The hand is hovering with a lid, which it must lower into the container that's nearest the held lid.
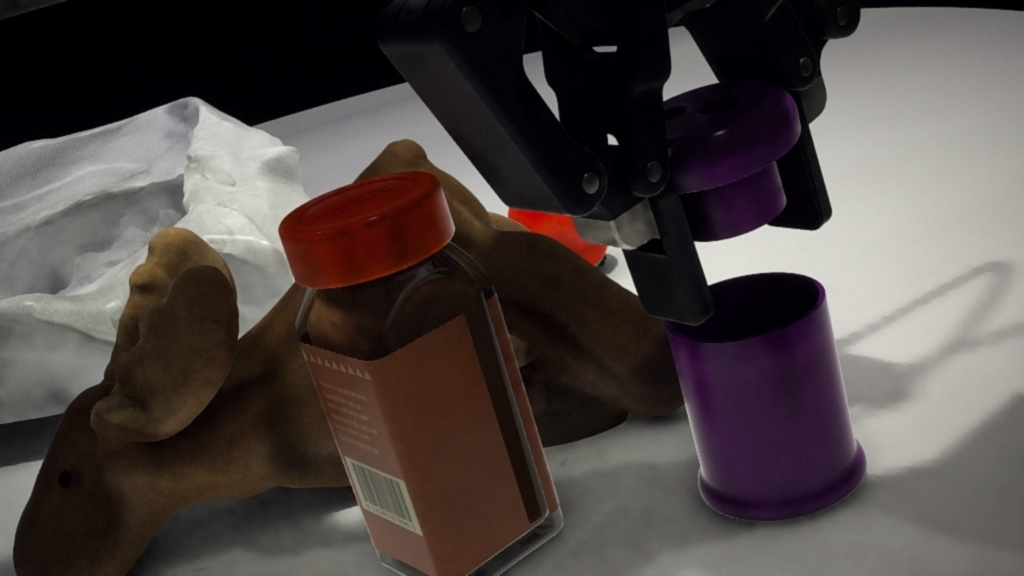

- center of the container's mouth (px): (743, 305)
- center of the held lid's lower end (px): (730, 214)
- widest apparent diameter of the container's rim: 152 px
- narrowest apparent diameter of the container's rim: 59 px
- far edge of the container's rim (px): (737, 278)
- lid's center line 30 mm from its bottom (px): (698, 108)
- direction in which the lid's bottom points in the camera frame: [0.34, 0.86, 0.39]

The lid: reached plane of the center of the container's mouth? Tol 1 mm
no
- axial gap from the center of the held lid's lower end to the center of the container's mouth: 25.0 mm
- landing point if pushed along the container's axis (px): (750, 301)

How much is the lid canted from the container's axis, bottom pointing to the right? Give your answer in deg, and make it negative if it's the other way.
4

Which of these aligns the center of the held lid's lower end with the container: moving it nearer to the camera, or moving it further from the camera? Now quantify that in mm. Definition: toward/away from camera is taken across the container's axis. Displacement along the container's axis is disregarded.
nearer, 2.1 mm

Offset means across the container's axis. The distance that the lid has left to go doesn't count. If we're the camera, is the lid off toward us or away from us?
away from us

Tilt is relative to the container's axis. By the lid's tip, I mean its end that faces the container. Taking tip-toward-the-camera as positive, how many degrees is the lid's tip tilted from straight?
-4 degrees

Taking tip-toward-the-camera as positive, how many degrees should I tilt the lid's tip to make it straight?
4 degrees
